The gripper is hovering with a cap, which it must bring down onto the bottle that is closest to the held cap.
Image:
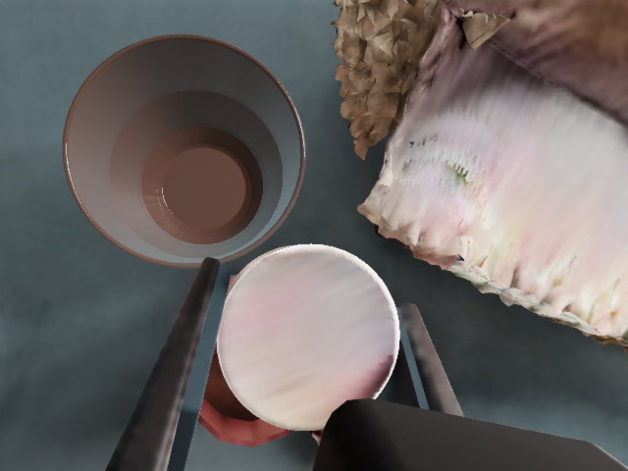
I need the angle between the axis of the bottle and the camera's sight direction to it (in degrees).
15
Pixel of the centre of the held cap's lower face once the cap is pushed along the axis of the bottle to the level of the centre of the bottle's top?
(296, 321)
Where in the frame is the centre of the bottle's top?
(253, 379)
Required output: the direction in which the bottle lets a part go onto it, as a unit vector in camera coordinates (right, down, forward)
[-0.17, 0.04, 0.98]
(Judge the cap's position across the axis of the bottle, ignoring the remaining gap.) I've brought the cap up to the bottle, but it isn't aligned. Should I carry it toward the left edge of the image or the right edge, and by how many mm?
The left edge, 11.4 mm
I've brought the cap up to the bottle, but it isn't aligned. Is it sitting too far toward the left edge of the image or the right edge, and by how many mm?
The right edge, 11.4 mm
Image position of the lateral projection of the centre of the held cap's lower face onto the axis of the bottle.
(254, 385)
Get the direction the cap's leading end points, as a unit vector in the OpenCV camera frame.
[-0.17, 0.03, 0.98]
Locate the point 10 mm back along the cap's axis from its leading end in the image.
(305, 331)
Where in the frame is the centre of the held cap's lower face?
(299, 324)
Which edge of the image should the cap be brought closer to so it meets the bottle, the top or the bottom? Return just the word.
bottom
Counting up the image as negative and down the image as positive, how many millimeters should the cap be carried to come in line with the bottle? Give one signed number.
+15.1 mm
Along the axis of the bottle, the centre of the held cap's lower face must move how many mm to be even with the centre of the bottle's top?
Hard to tell from nearly end-on: probably 0 to 14 mm. A look from the side would help.
